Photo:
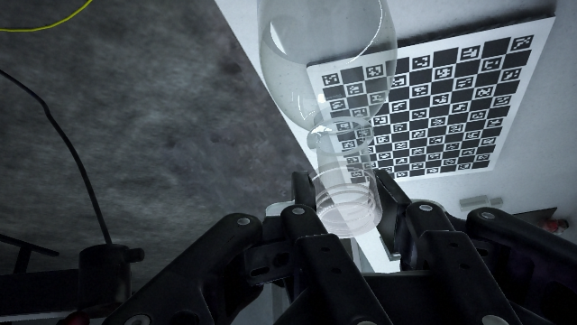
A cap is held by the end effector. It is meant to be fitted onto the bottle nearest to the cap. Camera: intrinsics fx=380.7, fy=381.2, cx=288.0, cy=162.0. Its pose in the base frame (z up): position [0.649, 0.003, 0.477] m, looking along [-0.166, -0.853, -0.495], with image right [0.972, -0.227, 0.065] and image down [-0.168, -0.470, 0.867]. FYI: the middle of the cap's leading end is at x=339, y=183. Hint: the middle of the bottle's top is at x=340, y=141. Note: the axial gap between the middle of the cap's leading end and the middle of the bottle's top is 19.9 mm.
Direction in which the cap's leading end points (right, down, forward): [-0.04, -0.76, 0.65]
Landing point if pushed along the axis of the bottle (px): x=334, y=145
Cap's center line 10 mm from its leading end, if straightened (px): x=343, y=204
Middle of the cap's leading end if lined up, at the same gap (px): x=346, y=180
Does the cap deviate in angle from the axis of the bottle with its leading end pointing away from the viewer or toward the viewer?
Away
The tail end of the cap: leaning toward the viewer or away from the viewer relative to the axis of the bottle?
Toward
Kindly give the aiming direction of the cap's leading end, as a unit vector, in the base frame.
[-0.02, -0.18, -0.98]
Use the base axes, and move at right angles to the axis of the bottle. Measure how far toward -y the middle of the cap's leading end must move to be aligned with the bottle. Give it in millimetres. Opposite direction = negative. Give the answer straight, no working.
-2.1
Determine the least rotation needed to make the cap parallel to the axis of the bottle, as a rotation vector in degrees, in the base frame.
[11, -1, 0]
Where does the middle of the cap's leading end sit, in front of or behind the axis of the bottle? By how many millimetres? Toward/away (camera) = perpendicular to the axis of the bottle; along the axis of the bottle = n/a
2.2 mm behind
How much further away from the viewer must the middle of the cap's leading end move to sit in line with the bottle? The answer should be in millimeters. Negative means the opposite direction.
-2.2
